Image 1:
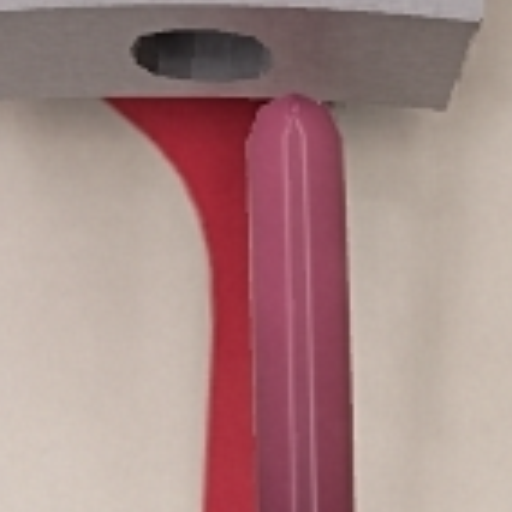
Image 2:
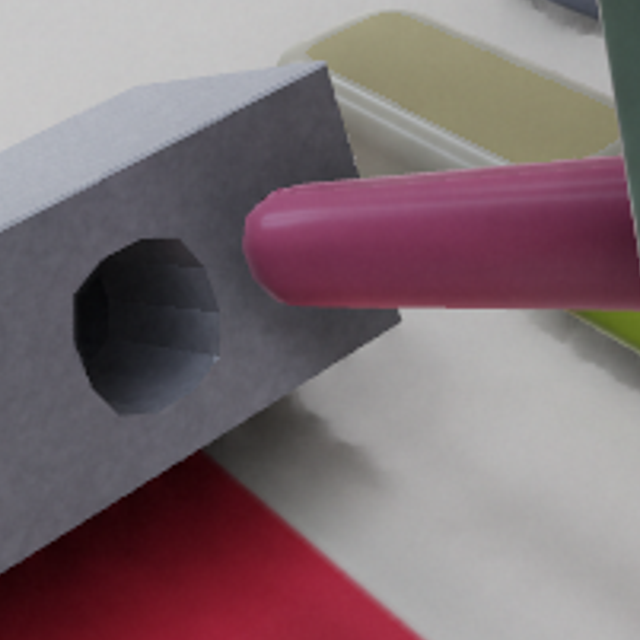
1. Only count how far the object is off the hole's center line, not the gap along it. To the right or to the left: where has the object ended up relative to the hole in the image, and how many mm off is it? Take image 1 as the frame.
To the right, 10.0 mm
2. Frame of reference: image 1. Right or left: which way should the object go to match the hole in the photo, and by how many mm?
Left, 10.0 mm
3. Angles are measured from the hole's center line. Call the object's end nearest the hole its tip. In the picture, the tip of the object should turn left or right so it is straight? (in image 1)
right
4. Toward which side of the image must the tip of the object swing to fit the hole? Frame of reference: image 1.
Right
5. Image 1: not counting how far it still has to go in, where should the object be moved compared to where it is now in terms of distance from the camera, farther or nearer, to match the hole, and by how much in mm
farther, 4.3 mm
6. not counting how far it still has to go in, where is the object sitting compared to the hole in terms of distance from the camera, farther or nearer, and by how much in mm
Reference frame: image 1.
nearer, 4.3 mm
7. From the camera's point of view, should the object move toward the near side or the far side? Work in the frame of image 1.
Toward the far side.
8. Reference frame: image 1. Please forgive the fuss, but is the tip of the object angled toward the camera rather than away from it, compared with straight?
No
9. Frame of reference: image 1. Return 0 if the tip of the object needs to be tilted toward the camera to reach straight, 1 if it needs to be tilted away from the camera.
0
